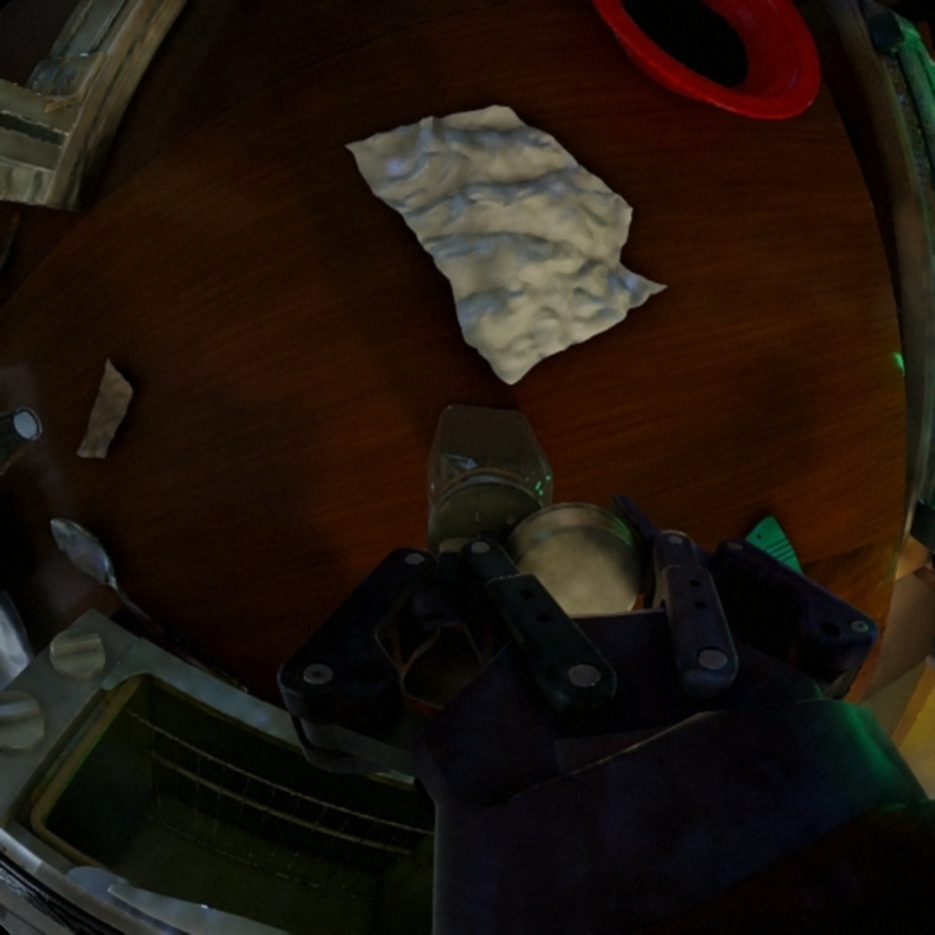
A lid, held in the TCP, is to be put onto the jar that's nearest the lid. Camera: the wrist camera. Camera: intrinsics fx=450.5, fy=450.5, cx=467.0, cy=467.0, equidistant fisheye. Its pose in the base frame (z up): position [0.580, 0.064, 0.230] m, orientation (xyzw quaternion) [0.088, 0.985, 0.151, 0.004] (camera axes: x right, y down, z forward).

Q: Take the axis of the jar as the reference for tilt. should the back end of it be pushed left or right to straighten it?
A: right
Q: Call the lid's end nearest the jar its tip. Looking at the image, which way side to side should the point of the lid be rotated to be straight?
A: Left
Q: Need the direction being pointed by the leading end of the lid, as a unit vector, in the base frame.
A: [-0.03, -0.08, -1.00]
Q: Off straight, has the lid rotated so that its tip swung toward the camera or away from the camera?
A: Toward the camera
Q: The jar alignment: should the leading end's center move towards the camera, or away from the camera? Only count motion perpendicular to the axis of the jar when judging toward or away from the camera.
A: Towards
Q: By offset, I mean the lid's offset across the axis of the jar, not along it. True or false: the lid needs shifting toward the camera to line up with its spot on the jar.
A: True
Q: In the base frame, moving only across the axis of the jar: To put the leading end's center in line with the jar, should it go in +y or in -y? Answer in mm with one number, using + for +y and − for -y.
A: -10.8
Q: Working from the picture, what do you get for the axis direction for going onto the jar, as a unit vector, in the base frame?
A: [0.00, 0.00, -1.00]
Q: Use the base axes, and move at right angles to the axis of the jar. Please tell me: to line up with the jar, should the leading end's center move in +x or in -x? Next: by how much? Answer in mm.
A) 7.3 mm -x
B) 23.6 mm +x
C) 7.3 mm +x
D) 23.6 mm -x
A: B
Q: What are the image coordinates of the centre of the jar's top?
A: (491, 547)
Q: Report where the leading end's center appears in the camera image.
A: (569, 566)
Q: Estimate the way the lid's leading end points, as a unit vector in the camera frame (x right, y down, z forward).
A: [0.00, -0.38, 0.93]
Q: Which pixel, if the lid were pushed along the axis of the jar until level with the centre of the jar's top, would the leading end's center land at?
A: (567, 563)
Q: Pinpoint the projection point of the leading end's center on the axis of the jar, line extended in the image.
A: (492, 551)
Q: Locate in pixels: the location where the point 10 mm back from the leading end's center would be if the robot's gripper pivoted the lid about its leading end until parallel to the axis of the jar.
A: (576, 583)
